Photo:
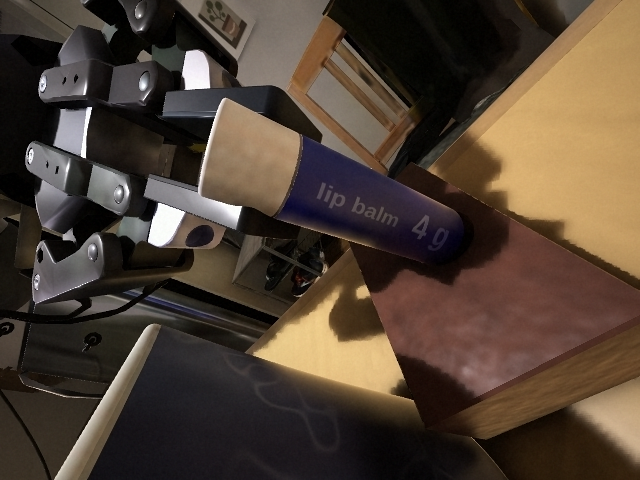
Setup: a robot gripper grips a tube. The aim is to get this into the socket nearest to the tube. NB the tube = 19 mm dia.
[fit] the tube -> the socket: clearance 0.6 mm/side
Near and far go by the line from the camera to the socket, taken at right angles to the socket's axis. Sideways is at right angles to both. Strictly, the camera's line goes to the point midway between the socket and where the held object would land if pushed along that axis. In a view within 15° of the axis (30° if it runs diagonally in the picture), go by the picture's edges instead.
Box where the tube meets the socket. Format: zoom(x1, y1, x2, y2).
zoom(220, 60, 540, 380)
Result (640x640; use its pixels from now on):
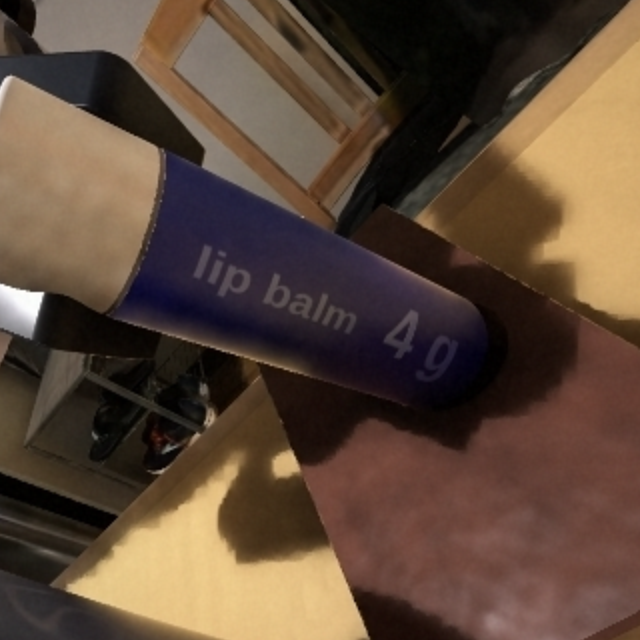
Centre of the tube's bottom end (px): x=428, y=350
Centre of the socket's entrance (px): x=440, y=355
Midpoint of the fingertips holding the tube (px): x=143, y=239
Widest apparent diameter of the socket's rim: 133 px
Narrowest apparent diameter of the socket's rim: 96 px
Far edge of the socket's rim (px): x=407, y=328
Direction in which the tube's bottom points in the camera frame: [0.86, 0.24, 0.44]
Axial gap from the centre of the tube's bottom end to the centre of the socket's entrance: 3 mm
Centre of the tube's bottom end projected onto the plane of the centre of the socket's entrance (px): x=438, y=358
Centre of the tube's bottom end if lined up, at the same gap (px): x=430, y=347
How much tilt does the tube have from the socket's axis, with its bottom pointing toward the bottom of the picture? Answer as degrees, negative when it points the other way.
-12
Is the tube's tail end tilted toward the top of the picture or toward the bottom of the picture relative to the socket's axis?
Down
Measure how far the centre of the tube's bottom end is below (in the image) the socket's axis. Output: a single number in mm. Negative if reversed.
1
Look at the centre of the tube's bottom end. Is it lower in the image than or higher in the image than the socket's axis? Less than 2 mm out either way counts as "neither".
neither
